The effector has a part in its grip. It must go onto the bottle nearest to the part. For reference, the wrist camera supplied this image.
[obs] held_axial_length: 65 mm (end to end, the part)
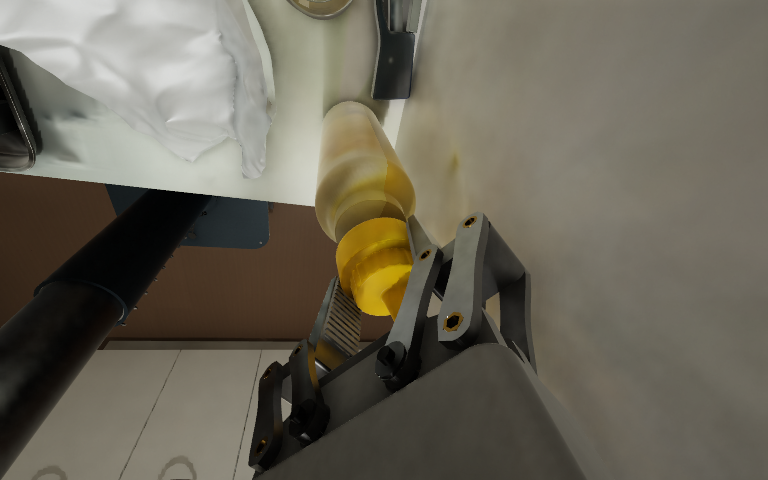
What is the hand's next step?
Tilt the part's tail end 6° left and 5° toward the camera, pivoting on its leading end. Shift the part 1.3 mm left and 3.8 mm toward the camera. Then push it straight on.
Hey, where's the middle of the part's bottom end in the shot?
[377, 252]
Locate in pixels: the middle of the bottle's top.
[371, 232]
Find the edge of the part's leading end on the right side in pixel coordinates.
[417, 240]
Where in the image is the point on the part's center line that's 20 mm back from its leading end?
[386, 274]
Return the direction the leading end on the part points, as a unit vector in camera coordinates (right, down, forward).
[-0.25, -0.62, 0.74]
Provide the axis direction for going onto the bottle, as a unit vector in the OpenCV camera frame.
[-0.14, -0.57, 0.81]
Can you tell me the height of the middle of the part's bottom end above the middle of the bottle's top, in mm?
17.6 mm
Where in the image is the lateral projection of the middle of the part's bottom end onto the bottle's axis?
[374, 247]
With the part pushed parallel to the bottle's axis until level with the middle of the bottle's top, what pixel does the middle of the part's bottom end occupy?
[374, 236]
